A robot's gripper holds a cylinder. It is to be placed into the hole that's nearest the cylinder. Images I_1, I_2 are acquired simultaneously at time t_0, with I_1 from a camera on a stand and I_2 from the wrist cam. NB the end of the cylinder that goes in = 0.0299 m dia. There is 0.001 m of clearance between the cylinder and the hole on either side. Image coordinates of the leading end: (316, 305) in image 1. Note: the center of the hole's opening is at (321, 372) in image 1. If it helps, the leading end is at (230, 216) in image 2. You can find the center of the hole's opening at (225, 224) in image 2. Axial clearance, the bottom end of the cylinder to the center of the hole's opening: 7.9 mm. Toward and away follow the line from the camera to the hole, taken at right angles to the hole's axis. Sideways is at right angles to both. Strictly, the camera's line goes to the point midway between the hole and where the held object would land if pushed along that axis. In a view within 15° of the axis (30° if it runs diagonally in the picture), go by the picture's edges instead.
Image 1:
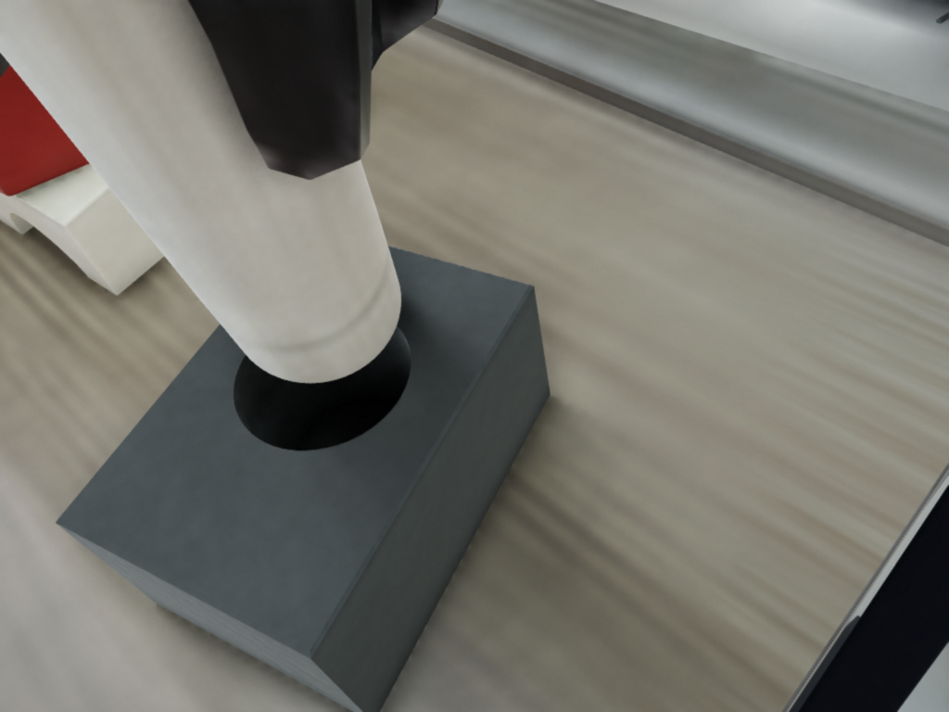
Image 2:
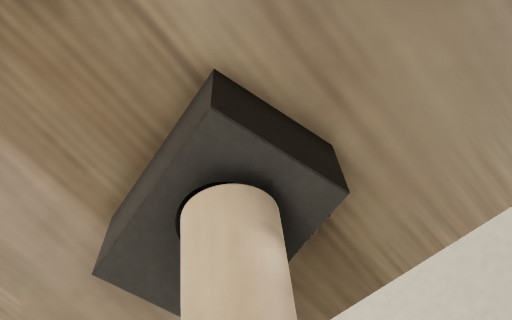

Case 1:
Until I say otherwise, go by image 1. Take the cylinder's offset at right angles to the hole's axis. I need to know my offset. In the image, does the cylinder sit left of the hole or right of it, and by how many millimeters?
Right of it, 4 mm

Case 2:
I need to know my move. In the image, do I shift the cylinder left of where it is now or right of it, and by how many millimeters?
Left of it, 4 mm

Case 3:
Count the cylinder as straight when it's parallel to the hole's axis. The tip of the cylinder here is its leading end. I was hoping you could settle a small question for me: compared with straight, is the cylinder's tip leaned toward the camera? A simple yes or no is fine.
No

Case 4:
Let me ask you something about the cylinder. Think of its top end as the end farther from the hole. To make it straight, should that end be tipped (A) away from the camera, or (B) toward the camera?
A

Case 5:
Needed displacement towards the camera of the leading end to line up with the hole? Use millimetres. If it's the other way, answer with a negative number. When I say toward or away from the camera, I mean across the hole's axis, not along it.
7

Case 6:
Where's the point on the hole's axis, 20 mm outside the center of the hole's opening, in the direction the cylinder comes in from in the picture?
(283, 297)

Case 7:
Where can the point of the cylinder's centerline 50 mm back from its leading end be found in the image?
(223, 123)

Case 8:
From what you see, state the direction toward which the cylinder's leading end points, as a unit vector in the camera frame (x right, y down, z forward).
[0.04, 0.37, 0.93]

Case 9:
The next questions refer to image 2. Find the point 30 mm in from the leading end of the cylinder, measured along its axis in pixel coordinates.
(238, 303)

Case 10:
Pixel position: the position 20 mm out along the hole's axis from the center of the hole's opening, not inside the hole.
(224, 263)

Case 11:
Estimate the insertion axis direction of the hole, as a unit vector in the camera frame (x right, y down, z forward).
[-0.04, -0.46, 0.89]

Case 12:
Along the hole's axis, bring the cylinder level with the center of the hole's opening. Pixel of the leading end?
(230, 202)

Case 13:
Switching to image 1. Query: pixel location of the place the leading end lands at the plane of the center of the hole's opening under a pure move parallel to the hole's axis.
(330, 334)

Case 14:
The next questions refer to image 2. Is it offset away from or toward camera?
Toward

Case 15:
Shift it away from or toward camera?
Away
